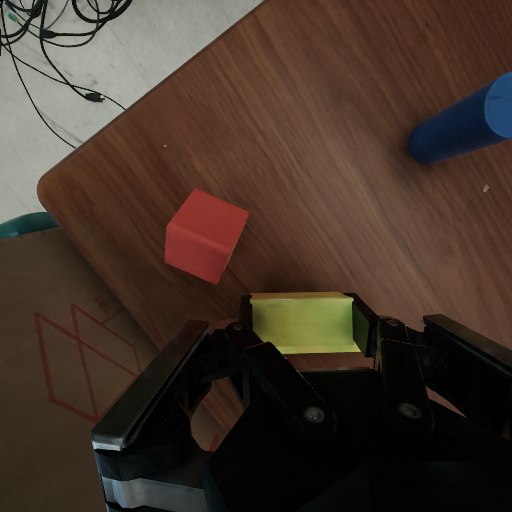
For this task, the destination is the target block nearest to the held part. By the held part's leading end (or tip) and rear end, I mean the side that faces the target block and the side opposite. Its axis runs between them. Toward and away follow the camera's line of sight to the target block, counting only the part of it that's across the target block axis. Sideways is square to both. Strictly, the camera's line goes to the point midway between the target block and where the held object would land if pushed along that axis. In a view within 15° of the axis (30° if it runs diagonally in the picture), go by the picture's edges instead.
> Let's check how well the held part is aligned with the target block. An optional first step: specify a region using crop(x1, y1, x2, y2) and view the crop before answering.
crop(190, 160, 440, 410)
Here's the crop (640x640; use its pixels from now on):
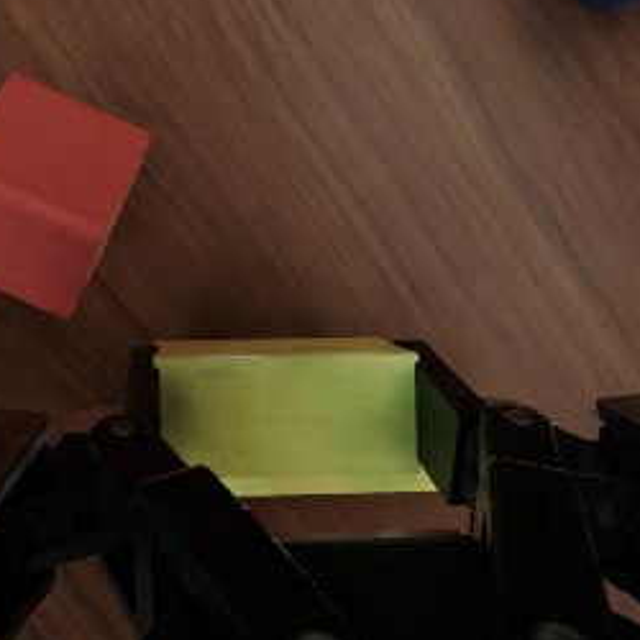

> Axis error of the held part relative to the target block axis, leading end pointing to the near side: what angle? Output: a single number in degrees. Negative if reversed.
-7

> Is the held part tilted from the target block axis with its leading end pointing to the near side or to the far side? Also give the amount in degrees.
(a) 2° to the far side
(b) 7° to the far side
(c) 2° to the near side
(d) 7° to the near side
b

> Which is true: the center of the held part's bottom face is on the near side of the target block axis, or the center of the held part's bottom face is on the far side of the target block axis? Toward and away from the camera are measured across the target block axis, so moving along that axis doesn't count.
Near side

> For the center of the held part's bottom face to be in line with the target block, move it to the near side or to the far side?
Far side

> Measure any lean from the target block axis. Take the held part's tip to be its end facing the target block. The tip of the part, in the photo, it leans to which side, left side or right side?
left

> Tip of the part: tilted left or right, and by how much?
Left by 3°

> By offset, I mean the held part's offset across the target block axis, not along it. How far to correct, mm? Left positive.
-1.3 mm

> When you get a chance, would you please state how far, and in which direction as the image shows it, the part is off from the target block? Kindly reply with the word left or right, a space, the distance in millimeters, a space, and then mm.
left 1.3 mm
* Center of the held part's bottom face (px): [266, 389]
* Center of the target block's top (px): [296, 446]
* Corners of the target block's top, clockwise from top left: [133, 400], [460, 391], [456, 492], [136, 501]
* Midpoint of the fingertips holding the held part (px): [271, 370]
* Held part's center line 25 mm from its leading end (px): [284, 414]
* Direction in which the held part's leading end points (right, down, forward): [-0.02, -0.01, 1.00]
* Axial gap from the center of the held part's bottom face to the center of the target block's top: 3.6 mm
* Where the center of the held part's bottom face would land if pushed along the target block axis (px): [264, 385]
